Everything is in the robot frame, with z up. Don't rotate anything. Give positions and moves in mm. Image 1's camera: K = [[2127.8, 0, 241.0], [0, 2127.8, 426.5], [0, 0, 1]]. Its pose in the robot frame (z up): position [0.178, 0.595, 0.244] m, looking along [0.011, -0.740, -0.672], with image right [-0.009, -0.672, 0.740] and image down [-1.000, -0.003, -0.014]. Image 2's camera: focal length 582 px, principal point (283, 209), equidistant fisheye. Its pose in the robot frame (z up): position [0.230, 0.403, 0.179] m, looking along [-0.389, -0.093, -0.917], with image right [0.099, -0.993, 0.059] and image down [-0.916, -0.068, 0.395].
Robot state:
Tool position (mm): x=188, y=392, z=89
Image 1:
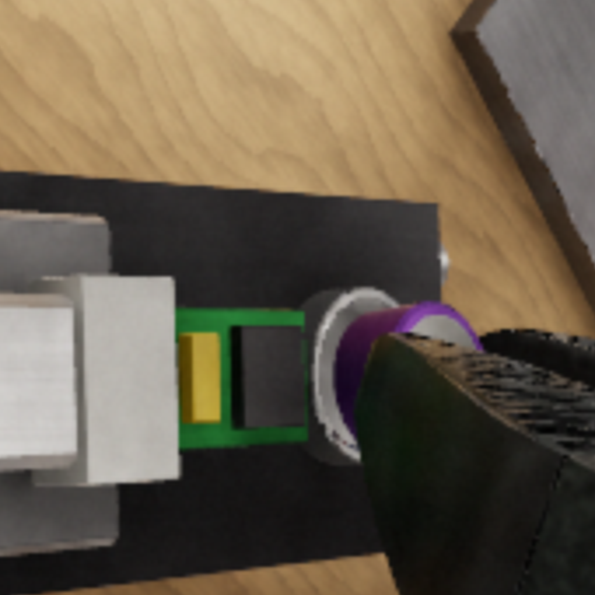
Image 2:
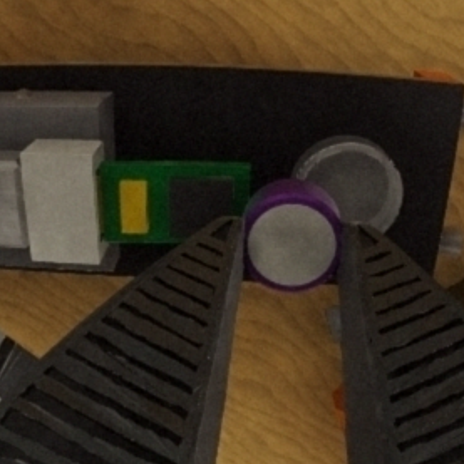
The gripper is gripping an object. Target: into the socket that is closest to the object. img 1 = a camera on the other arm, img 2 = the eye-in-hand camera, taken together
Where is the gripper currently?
x=188, y=392, z=89
